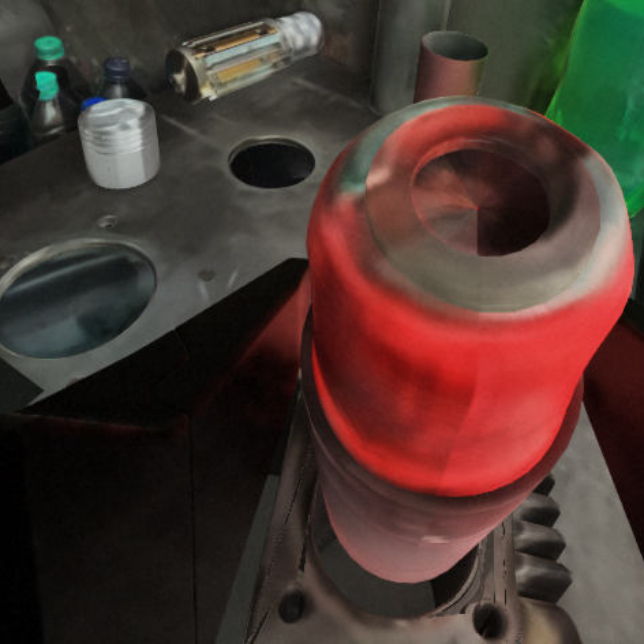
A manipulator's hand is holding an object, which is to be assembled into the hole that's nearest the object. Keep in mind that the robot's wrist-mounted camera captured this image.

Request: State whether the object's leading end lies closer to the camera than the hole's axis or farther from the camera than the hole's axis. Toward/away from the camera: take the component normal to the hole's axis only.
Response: farther
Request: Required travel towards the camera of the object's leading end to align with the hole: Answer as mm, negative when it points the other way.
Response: 5
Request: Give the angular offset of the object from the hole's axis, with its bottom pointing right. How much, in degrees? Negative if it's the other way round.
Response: 0
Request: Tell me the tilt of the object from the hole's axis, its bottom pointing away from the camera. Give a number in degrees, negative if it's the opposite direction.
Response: 14
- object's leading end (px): (404, 480)
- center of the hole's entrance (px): (395, 512)
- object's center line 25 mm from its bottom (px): (410, 457)
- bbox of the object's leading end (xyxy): [324, 396, 485, 582]
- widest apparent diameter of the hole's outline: 189 px
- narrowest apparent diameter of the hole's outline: 162 px
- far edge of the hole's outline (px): (417, 435)
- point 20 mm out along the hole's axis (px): (405, 478)
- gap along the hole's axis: 9 mm
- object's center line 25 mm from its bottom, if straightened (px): (417, 433)
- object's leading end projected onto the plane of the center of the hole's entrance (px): (400, 495)
